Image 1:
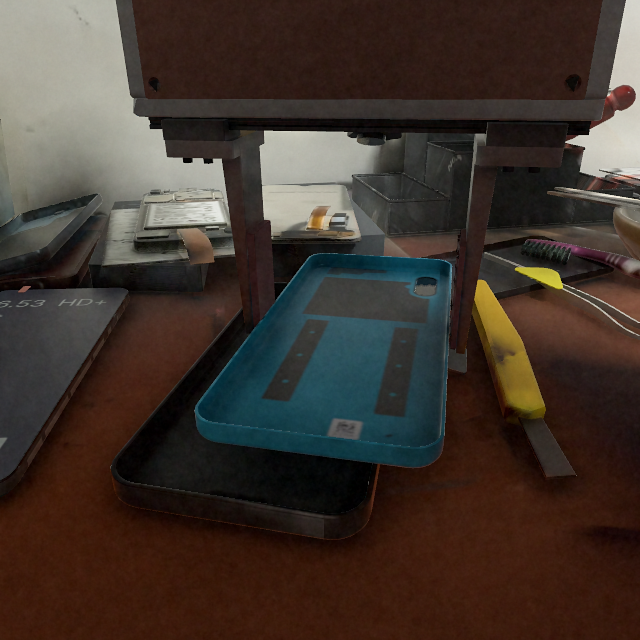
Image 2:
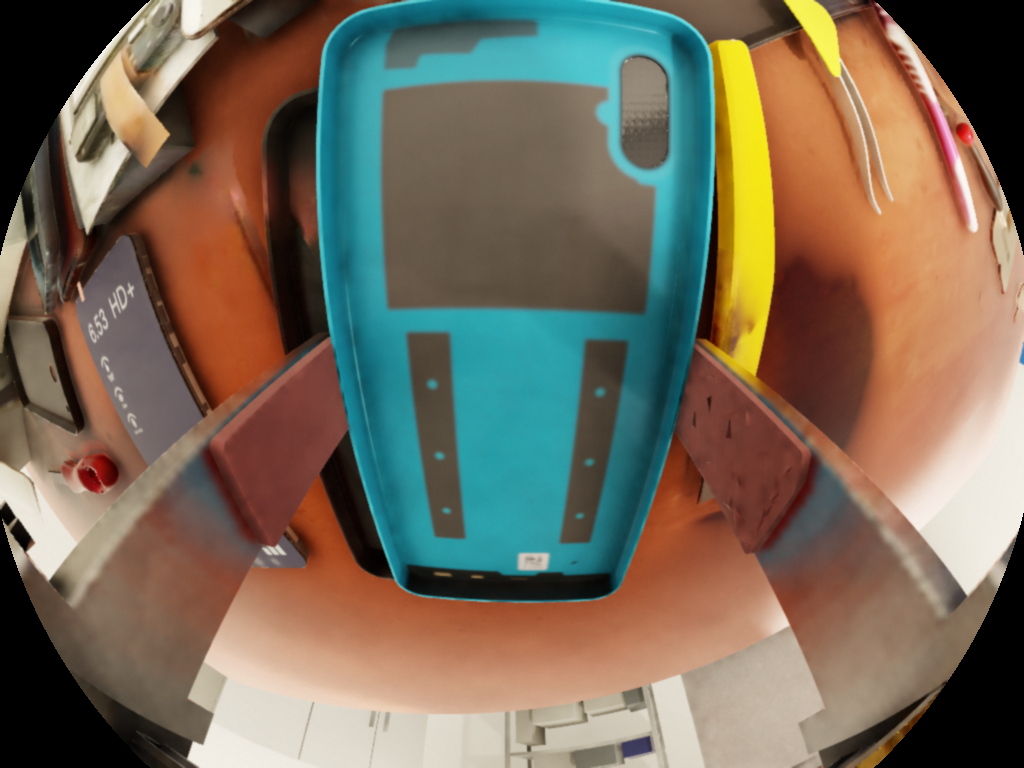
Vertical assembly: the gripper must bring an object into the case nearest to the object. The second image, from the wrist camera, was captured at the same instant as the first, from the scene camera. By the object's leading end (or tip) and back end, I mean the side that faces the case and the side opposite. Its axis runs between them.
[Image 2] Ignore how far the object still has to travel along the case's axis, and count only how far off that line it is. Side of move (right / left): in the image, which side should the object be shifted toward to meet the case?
Left
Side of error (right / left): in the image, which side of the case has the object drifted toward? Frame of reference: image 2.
Right
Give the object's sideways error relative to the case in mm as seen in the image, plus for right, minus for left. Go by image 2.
+18.7 mm
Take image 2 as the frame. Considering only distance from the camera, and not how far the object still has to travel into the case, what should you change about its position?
Move it farther from the camera
